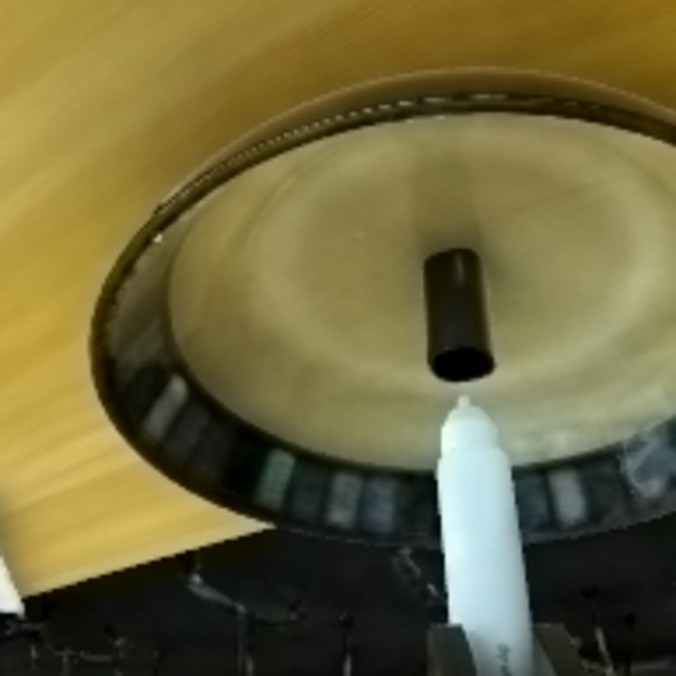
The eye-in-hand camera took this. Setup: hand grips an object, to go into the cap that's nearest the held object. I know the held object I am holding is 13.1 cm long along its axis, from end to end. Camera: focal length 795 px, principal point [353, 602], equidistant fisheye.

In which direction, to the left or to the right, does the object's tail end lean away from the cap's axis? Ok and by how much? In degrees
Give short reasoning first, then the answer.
Leading end at [463, 398]
50 mm back along its center line: [482, 553]
If it were straight, that would be at [474, 572]
The difference has a component of 8.7 px to the right
At about 4.15 px/mm, that's 8.7 / 4.15 = 2.1 mm
Its tail end leans asin(2.1 / 50) = 2° that way, so its leading end points to the left
=> 2° right
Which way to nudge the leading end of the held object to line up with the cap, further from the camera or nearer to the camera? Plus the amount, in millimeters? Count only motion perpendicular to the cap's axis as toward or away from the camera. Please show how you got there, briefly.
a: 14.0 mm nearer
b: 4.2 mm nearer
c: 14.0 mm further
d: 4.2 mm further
Leading end at [463, 398], cap at [461, 364]
Gap along the axis ≈ 8.4 mm
Pushed straight in, it lands at [461, 372]
Its miss has a component of 8.5 px further from the camera
Scale that way ≈ 2.02 px/mm
Offset = 8.5 / 2.02 = 4.2 mm
=> b
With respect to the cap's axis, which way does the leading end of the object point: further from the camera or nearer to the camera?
further
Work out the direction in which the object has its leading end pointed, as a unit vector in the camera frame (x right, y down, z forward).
[-0.01, -0.87, 0.49]
